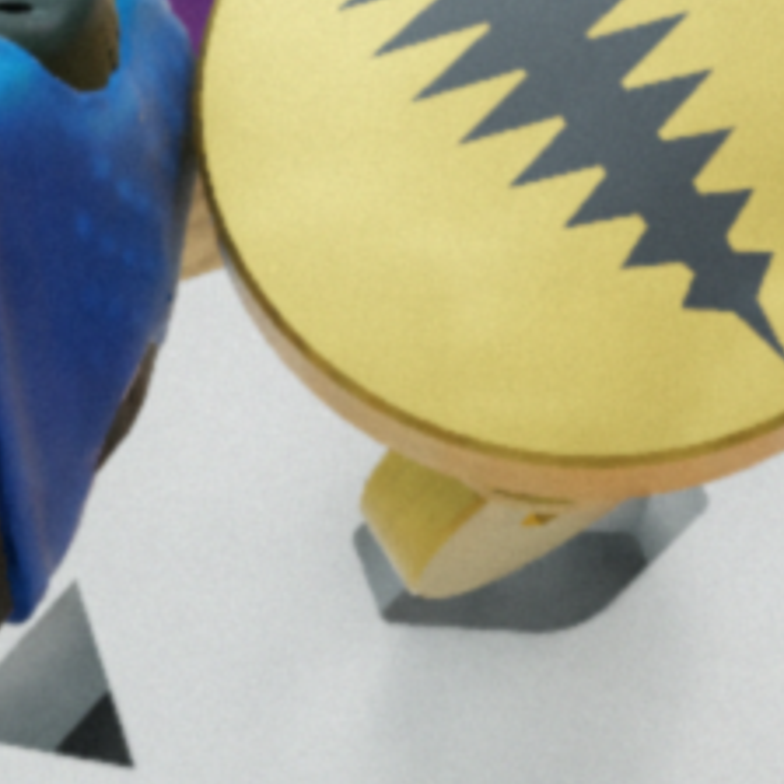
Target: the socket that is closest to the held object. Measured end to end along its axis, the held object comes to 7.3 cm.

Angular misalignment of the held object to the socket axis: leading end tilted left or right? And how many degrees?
Right, 1 degree

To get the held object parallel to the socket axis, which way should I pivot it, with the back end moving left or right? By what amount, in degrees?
Right, 1 degree

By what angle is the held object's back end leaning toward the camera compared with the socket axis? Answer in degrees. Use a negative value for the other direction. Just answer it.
0

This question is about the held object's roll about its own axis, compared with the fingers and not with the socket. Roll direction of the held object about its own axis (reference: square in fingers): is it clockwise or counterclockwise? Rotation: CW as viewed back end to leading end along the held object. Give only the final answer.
Counterclockwise

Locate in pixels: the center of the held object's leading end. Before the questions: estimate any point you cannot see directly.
(533,505)

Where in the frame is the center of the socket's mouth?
(530,519)

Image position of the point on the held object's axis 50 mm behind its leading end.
(562,265)

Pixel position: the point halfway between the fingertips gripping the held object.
(572,16)

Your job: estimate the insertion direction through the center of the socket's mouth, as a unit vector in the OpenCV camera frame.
[0.03, 0.42, 0.91]

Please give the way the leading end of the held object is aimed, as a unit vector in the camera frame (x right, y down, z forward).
[0.05, 0.42, 0.91]

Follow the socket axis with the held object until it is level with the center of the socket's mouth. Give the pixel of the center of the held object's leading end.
(531,519)

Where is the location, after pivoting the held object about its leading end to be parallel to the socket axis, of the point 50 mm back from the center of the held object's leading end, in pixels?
(576,263)

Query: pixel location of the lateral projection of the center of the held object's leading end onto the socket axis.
(533,505)
